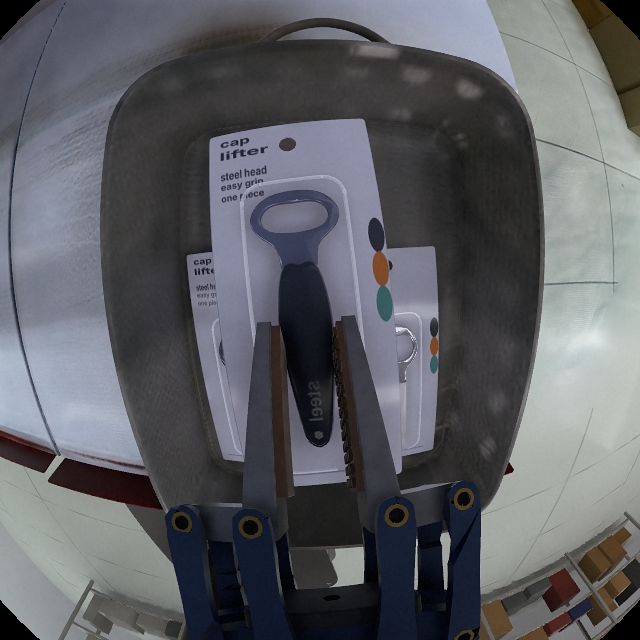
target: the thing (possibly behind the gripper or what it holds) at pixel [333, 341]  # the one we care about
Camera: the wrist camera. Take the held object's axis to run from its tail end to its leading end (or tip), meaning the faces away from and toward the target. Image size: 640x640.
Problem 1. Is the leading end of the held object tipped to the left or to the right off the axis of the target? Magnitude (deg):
1 degree right
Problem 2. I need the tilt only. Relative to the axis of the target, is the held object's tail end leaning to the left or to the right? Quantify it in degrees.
1 degree left
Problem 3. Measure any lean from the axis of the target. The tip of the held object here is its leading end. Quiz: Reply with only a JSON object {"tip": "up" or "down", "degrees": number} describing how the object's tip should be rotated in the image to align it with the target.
{"tip": "up", "degrees": 8}
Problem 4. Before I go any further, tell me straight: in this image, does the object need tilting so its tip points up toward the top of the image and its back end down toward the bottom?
Yes
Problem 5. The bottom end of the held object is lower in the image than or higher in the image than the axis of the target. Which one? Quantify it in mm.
18.9 mm higher
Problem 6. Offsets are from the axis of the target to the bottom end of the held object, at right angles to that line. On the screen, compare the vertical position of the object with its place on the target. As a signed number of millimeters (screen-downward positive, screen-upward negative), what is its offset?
-18.9 mm
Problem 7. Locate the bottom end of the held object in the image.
(304, 304)
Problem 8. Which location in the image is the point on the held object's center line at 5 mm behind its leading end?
(303, 304)
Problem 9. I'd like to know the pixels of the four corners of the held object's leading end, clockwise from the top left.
(210, 139), (364, 119), (401, 472), (251, 486)
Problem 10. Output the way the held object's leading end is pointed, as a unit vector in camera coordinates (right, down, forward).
[-0.01, -0.06, 1.00]
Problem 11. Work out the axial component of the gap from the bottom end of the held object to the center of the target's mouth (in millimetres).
13.6
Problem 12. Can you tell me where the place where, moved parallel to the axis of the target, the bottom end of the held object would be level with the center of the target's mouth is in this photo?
(305, 299)
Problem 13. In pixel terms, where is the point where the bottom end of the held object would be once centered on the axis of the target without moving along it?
(336, 350)
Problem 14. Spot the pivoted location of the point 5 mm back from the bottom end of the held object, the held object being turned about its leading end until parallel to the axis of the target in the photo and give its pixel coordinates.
(303, 306)
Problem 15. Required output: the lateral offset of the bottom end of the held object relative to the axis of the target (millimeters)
22.8
